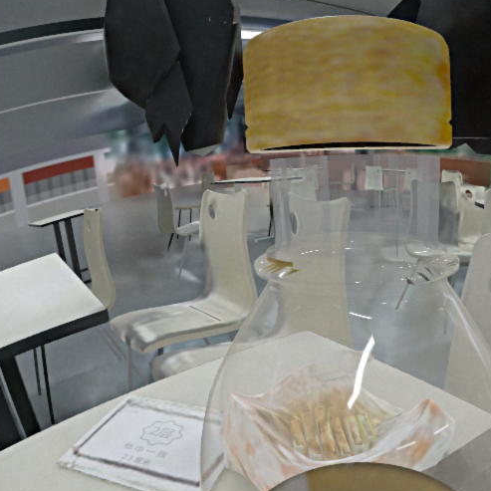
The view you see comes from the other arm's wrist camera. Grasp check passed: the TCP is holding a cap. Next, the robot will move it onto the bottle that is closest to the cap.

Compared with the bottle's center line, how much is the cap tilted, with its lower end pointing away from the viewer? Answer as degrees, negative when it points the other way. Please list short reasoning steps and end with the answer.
If it were straight, the cap would be seen about 91° from end-on
It's seen about 92° from end-on
Its rear end leans 92 - 91 = 1° away from the viewer, so its lower end points toward the viewer
Answer: -1
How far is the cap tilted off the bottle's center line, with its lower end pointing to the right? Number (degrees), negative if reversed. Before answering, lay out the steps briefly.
Lower end at (349, 146)
10 mm back along its center line: (347, 83)
If it were straight, that would be at (347, 83)
The difference has a component of 0.7 px to the left
At about 7.16 px/mm, that's 0.7 / 7.16 = 0.1 mm
Its rear end leans asin(0.1 / 10) = 1° that way, so its lower end points to the right
Answer: 1
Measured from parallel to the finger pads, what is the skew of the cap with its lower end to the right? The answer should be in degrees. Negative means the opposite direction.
1
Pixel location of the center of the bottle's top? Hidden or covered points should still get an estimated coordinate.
(353, 153)
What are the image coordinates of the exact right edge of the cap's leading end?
(449, 148)
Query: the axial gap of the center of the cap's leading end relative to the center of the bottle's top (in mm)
1.2
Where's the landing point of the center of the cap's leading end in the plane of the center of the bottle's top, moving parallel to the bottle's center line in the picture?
(349, 153)
